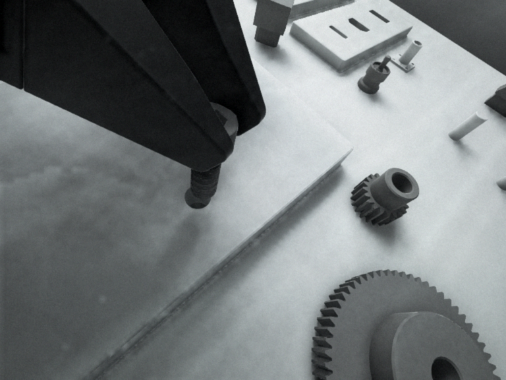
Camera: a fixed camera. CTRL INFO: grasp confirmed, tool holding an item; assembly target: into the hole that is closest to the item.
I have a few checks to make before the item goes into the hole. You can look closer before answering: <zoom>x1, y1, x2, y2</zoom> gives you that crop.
<zoom>160, 140, 260, 240</zoom>
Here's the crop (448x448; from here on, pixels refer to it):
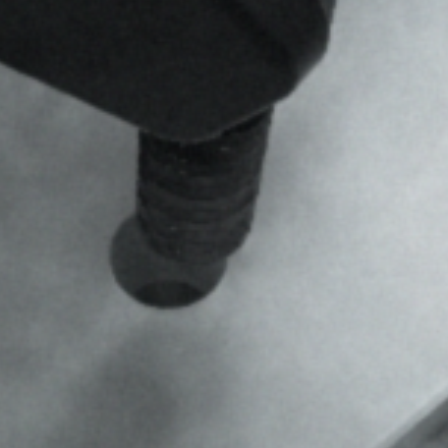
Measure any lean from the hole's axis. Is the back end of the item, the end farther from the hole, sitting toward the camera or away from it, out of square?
Away from it
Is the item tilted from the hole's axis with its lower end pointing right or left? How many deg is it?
Left, 1°
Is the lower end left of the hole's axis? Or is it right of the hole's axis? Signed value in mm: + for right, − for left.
2
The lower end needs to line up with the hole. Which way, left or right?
Left
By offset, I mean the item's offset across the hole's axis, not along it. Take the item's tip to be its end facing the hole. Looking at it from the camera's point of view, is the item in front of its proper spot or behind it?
front
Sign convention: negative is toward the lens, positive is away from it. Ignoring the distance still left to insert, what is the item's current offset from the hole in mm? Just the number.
-2
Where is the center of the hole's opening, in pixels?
[168, 254]
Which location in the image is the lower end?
[194, 219]
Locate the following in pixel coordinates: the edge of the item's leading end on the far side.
[196, 173]
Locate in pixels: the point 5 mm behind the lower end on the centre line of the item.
[199, 178]
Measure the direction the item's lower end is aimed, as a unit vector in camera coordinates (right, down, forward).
[-0.22, 0.56, 0.80]
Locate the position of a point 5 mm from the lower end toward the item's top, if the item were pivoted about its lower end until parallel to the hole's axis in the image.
[197, 183]
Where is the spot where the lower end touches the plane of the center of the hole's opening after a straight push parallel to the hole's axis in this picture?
[191, 274]
